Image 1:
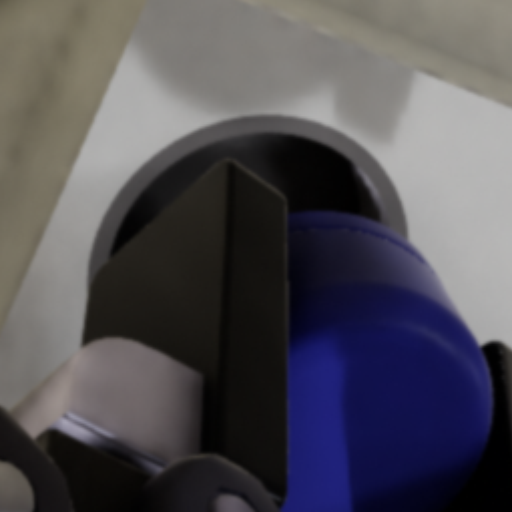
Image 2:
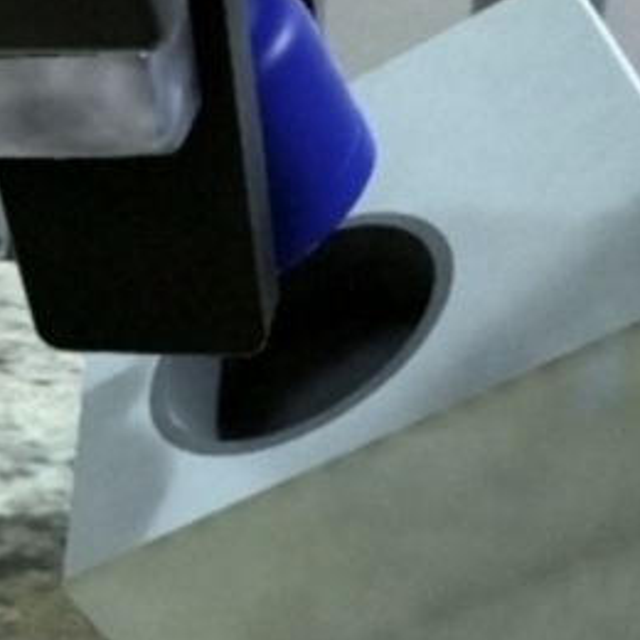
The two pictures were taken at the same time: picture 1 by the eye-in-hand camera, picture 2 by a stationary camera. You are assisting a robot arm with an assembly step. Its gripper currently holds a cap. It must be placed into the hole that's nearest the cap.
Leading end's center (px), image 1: [302, 345]
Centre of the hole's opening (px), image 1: [254, 270]
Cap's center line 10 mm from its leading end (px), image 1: [325, 397]
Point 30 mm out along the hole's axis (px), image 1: [340, 402]
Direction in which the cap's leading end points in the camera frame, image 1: [-0.32, -0.39, 0.87]
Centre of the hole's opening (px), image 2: [294, 327]
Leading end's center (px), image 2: [234, 207]
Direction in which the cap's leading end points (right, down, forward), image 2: [0.46, 0.70, 0.55]
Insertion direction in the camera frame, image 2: [0.52, 0.70, 0.49]
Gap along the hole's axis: 1.49 cm
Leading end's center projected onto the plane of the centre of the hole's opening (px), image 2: [304, 313]
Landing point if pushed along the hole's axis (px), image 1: [262, 284]
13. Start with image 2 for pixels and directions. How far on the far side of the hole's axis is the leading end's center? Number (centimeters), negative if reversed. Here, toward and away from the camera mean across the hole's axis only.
0.12
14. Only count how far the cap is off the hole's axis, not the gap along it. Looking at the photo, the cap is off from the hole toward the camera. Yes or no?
No
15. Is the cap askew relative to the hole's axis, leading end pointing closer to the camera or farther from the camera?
Farther
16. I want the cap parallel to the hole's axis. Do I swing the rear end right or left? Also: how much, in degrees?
3.5° left
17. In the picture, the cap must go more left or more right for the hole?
More left
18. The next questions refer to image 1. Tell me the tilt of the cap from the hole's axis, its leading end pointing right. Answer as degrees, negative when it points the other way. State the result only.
4.1
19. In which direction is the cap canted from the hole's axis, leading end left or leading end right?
Right
